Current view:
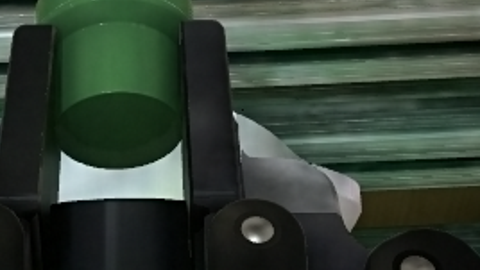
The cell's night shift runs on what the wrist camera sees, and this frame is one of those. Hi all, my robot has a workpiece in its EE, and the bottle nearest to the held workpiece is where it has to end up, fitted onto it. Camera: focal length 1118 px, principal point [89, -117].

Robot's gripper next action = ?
Tilt the workpiece's back end 27° toward the viewer, pivoting on its leading end. Move the workpiece 3 mm toward the viewer. Then guide it straight on.
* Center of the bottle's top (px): [118, 132]
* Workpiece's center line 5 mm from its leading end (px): [121, 241]
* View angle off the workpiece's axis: 85°
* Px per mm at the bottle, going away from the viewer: 3.9
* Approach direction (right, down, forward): [-0.02, -0.67, 0.74]
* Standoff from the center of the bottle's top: 11 mm
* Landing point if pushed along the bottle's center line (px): [117, 144]
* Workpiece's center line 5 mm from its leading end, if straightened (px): [121, 236]
